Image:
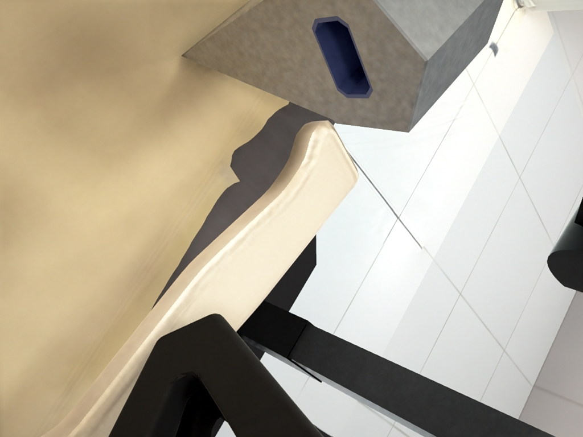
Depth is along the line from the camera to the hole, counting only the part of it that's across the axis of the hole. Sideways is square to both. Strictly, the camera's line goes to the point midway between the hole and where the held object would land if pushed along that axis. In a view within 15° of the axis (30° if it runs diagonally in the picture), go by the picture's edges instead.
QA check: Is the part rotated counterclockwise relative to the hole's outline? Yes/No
Yes
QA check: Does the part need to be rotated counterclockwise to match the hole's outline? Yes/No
No
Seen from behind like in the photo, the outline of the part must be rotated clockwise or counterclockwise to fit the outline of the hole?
clockwise
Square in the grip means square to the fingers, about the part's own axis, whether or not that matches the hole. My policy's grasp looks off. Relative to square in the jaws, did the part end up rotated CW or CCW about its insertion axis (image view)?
CCW
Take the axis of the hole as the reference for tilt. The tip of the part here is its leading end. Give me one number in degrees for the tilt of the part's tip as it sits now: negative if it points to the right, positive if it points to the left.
+1.9°
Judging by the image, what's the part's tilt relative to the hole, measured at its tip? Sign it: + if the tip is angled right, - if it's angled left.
-1.9°
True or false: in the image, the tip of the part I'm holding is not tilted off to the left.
False
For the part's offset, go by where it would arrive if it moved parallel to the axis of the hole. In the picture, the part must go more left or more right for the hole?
More left
